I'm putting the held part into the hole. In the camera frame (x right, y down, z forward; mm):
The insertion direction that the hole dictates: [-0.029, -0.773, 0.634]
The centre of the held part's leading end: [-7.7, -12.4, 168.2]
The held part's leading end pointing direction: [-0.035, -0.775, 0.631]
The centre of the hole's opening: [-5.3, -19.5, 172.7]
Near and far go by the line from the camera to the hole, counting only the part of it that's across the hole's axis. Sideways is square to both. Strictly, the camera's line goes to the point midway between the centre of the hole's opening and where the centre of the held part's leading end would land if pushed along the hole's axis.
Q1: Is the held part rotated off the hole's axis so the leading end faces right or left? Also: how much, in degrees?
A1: 0.3° left

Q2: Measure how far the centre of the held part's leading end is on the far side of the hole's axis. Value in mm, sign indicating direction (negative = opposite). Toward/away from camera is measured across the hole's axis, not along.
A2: 1.1

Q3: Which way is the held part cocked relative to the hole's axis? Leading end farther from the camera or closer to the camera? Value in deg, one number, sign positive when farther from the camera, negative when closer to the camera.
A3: -0.2

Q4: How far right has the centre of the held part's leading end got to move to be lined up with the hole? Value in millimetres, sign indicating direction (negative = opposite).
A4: 2.6
